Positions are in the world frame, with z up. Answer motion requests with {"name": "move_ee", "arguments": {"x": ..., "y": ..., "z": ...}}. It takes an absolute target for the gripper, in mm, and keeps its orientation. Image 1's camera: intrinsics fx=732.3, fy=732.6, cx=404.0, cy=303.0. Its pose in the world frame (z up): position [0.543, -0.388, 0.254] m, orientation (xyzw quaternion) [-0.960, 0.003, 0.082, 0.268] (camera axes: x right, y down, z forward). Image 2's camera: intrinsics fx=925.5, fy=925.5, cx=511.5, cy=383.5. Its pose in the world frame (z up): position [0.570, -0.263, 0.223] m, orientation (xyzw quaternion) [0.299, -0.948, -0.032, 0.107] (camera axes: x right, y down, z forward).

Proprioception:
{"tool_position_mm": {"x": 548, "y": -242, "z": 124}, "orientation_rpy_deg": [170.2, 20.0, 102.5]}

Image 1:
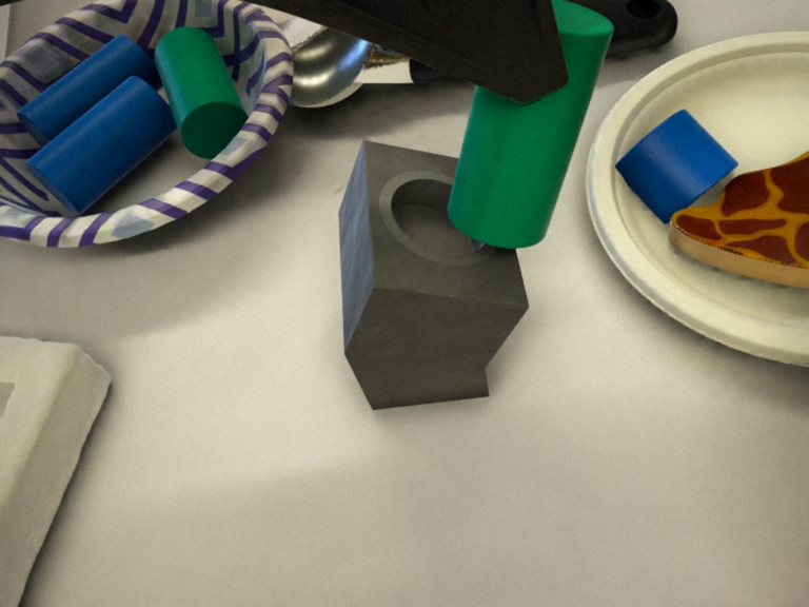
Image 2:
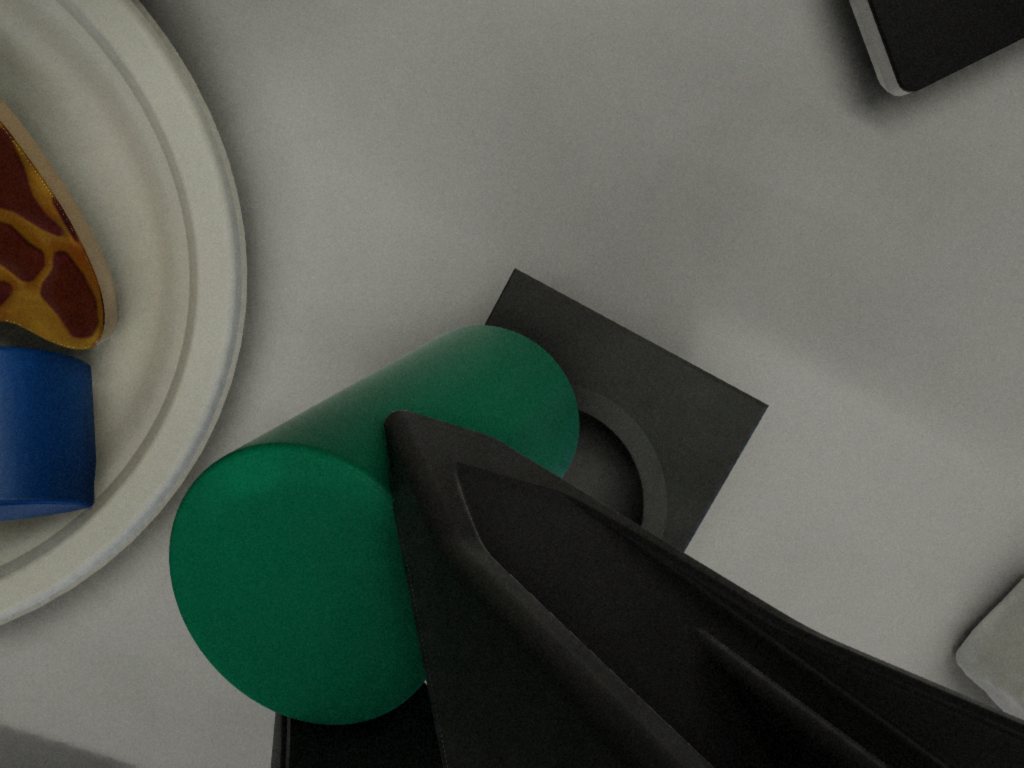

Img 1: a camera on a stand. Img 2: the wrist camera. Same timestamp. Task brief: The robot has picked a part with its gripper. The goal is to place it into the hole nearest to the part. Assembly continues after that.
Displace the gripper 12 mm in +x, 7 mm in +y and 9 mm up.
{"name": "move_ee", "arguments": {"x": 560, "y": -235, "z": 133}}

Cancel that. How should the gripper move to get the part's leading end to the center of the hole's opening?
{"name": "move_ee", "arguments": {"x": 531, "y": -236, "z": 121}}
